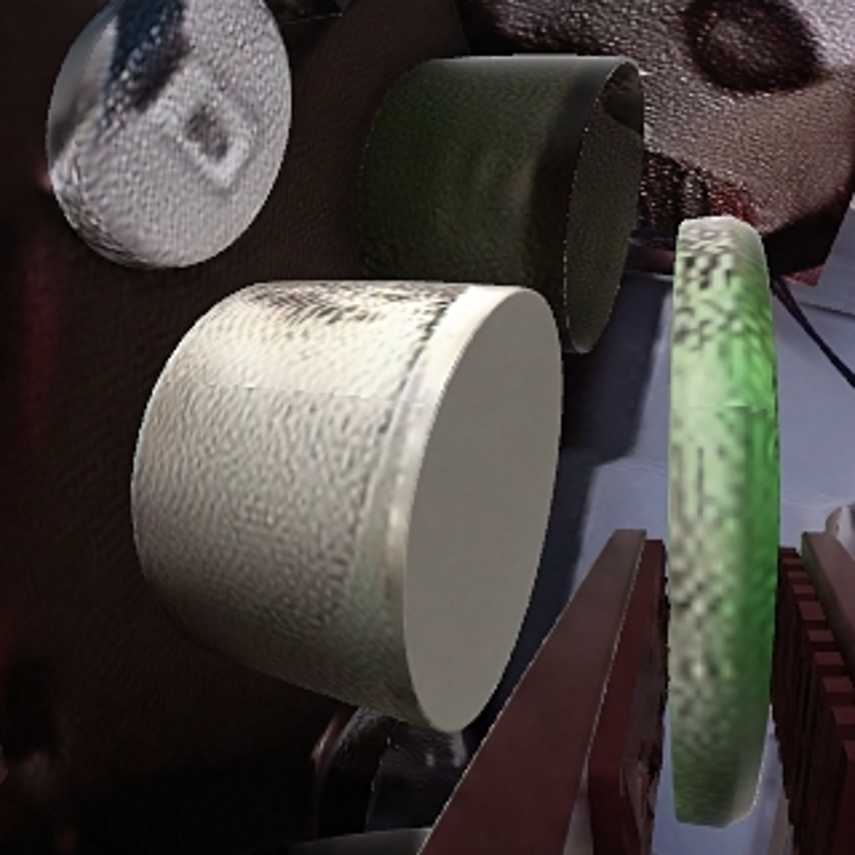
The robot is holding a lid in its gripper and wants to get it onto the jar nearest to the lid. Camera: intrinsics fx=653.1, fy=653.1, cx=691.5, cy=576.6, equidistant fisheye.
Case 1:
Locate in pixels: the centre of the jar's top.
(501, 513)

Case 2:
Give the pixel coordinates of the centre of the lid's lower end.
(681, 521)

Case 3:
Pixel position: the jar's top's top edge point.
(548, 301)

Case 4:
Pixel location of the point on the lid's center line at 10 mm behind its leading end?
(730, 522)

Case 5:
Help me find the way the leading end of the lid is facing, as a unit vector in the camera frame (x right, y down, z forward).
[-1.00, -0.01, 0.01]

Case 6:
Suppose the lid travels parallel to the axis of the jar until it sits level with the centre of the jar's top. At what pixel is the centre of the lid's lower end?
(473, 483)

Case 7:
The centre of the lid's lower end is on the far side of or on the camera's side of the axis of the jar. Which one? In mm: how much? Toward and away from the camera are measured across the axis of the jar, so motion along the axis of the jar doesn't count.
Can't tell exactly from this view: somewhere between 31.0 mm to the camera's side and 20.0 mm to the camera's side. I'd look again from closer, or from another side.

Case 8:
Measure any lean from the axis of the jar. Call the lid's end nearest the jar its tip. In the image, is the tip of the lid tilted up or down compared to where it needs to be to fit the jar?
down

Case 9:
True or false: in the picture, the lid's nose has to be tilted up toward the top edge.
True

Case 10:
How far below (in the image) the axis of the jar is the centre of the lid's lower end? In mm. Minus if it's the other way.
-5.7

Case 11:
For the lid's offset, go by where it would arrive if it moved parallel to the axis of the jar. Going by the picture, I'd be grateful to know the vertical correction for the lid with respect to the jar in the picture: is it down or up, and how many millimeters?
Down, 5.7 mm

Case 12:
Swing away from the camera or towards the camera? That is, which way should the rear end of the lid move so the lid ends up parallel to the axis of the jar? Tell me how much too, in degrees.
Away, 1 degree
